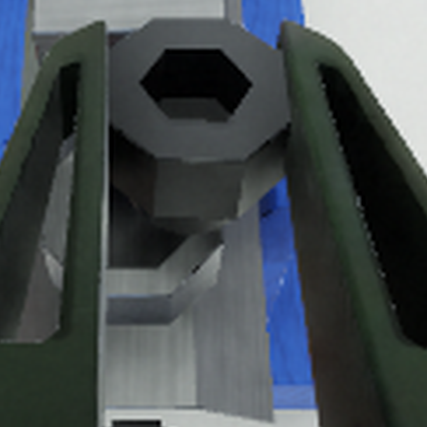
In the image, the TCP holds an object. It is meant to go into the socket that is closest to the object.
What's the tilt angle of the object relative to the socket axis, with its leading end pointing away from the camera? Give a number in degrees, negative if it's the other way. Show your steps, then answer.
If it were straight, the object would be seen about 23° from end-on
It's seen about 38° from end-on
Its rear end leans 38 - 23 = 15° away from the camera, so its leading end points toward the camera
So: -15

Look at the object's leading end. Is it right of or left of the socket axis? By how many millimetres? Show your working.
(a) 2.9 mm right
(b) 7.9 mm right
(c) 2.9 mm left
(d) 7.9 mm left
Leading end at (186, 185), socket at (131, 208)
Gap along the axis ≈ 5.0 mm
Pushed straight in, it lands at (185, 199)
Its miss has a component of 54.0 px right
Scale that way ≈ 6.86 px/mm
Offset = 54.0 / 6.86 = 7.9 mm
So: b

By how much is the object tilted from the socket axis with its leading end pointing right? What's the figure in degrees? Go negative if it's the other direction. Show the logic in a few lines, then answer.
Leading end at (186, 185)
20 mm back along its center line: (195, 88)
If it were straight, that would be at (190, 122)
The difference has a component of 5.9 px right
At about 8.0 px/mm, that's 5.9 / 8.0 = 0.7 mm
Its rear end leans asin(0.7 / 20) = 2° that way, so its leading end points left
So: -2
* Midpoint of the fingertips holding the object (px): (191, 56)
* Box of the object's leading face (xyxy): [127, 140, 246, 235]
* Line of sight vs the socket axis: 22°
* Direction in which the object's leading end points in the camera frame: [0.00, 0.72, 0.69]
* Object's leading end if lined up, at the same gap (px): (130, 195)
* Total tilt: 15°
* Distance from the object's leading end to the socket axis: 8.0 mm
